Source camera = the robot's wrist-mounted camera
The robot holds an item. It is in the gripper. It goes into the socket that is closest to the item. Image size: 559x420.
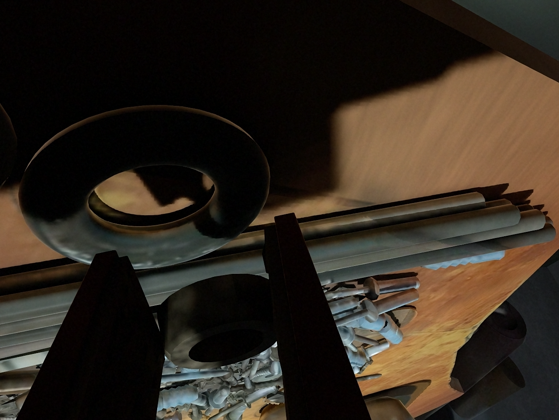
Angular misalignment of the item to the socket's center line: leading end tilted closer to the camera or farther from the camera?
Farther
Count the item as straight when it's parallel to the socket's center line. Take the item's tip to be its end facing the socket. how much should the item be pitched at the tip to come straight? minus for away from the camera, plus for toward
+2°
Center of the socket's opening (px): x=156, y=217
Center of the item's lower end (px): x=218, y=305
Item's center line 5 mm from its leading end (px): x=223, y=329
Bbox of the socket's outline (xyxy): [72, 166, 232, 257]
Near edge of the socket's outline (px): x=144, y=167
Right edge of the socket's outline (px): x=233, y=203
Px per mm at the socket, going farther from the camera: 2.7
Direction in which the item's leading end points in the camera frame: [-0.26, -0.79, 0.55]
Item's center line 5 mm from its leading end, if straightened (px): x=223, y=329
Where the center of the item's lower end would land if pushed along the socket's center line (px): x=197, y=208
